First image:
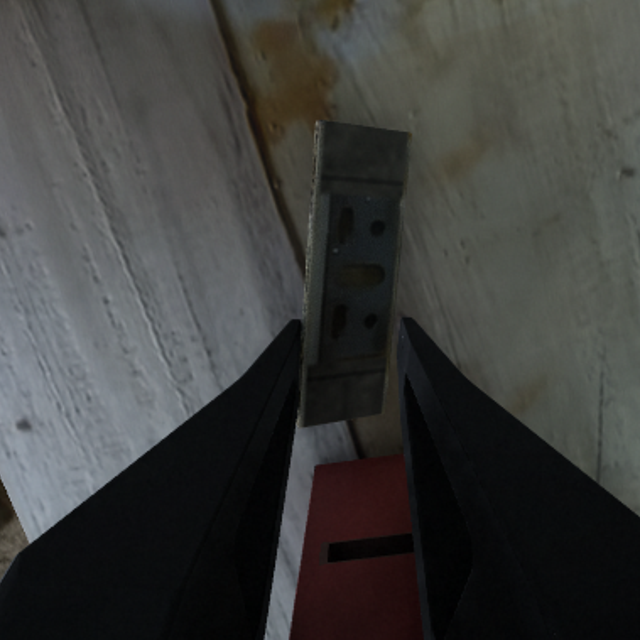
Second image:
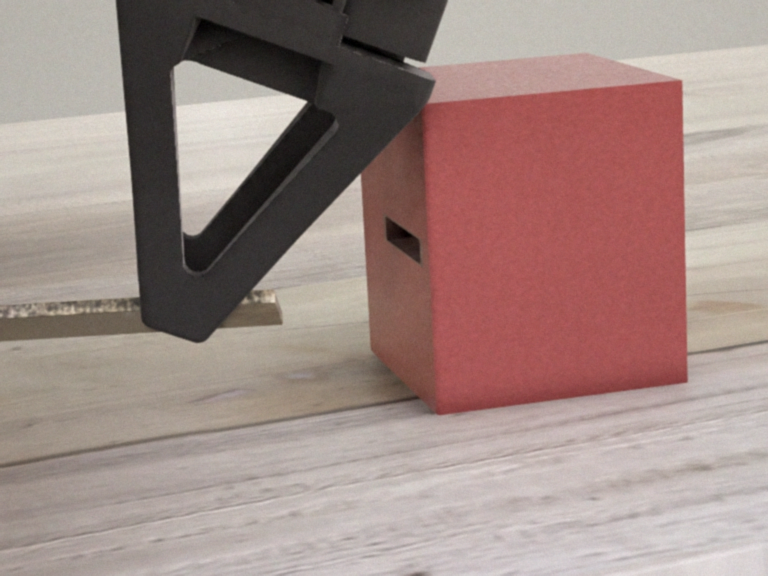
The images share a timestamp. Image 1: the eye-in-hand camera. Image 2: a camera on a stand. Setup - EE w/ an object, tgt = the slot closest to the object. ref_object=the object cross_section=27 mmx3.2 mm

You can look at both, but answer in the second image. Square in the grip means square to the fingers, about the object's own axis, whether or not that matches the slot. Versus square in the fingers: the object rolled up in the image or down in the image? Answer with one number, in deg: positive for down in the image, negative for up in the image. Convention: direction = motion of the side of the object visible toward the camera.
-23.8
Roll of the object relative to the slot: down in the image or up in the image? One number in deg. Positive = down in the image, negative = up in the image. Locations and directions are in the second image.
-25.2
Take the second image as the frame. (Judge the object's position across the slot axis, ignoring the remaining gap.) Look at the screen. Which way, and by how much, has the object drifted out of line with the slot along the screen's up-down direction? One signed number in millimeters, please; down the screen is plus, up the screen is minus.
+12.2 mm
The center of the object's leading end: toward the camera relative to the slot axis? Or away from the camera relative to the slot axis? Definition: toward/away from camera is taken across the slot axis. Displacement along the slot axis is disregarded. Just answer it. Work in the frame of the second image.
toward
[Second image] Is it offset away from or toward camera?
Toward
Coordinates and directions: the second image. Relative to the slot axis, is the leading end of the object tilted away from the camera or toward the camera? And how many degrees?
14.0° toward
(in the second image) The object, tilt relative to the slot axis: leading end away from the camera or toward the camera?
toward
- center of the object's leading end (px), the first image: [341, 418]
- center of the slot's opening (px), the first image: [382, 546]
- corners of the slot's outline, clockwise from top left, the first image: [328, 543], [434, 530], [439, 549], [327, 562]
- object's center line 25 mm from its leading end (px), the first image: [348, 334]
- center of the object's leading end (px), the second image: [278, 307]
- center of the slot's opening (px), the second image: [402, 239]
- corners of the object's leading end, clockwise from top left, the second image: [274, 288], [282, 311], [283, 325], [275, 302]
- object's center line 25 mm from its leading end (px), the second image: [168, 313]
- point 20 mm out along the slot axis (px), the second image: [318, 248]
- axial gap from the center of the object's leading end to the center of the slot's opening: 31.3 mm
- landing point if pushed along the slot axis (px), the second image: [411, 291]
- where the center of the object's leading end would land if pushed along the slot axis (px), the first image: [359, 515]
